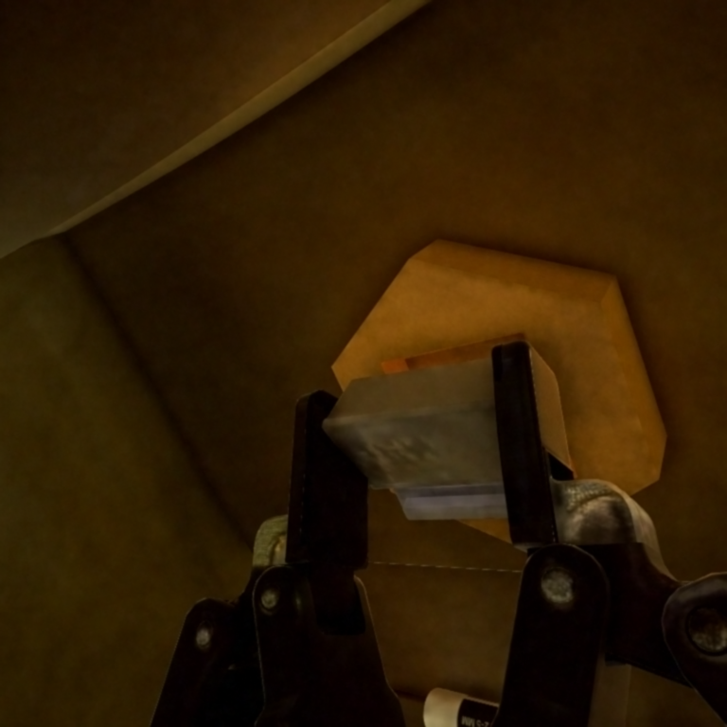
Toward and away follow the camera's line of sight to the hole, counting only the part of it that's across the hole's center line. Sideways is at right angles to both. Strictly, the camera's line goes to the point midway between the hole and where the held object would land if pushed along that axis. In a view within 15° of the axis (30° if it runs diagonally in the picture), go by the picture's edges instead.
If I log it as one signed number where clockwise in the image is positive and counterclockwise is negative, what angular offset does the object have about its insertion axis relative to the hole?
6°
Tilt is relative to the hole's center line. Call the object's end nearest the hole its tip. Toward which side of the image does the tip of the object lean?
Left
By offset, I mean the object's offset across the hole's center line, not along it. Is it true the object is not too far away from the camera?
Yes
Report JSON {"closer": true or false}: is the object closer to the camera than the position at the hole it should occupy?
{"closer": true}
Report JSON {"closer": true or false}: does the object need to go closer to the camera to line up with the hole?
{"closer": false}
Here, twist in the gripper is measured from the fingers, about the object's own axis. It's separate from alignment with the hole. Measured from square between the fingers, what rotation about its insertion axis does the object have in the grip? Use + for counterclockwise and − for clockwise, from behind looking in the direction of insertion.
-6°
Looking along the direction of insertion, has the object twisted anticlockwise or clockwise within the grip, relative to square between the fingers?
clockwise
